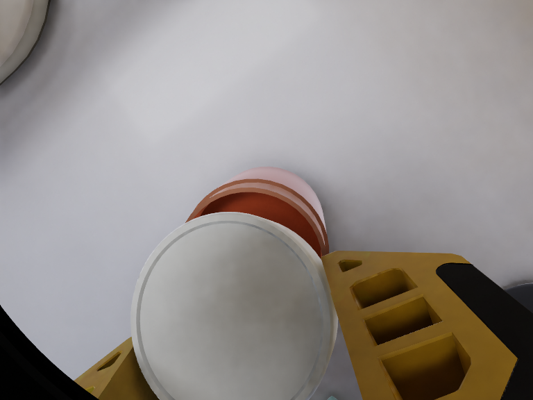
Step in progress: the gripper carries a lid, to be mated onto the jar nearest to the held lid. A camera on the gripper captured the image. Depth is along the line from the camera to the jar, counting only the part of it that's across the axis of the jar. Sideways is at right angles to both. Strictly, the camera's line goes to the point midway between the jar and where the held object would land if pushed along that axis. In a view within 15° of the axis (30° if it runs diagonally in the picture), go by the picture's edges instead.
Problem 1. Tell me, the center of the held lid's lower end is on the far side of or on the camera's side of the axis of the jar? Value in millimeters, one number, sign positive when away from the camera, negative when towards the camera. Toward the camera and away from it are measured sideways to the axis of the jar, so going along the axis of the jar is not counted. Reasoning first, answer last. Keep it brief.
Leading end at [242, 310], jar at [249, 262]
Gap along the axis ≈ 13.2 mm
Pushed straight on, it lands at [249, 291]
Its miss has a component of 26.8 px away from the camera
Scale that way ≈ 2.92 px/mm
Offset = 26.8 / 2.92 = 9.2 mm
Answer: +9.2
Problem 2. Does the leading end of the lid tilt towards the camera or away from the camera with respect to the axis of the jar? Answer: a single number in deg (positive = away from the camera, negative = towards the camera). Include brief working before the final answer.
Leading end at [242, 310]
10 mm back along its center line: [230, 316]
If it were straight, that would be at [236, 328]
The difference has a component of 8.2 px towards the camera
At about 3.46 px/mm, that's 8.2 / 3.46 = 2.4 mm
Its back end leans asin(2.4 / 10) = 14° that way, so its leading end points away from the camera
Answer: +14
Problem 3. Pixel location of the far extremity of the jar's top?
[225, 327]
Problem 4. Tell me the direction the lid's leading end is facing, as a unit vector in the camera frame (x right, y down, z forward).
[0.25, 0.13, 0.96]
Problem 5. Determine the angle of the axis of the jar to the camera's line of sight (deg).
22 degrees
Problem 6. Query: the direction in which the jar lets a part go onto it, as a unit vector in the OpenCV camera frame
[0.10, -0.19, 0.98]
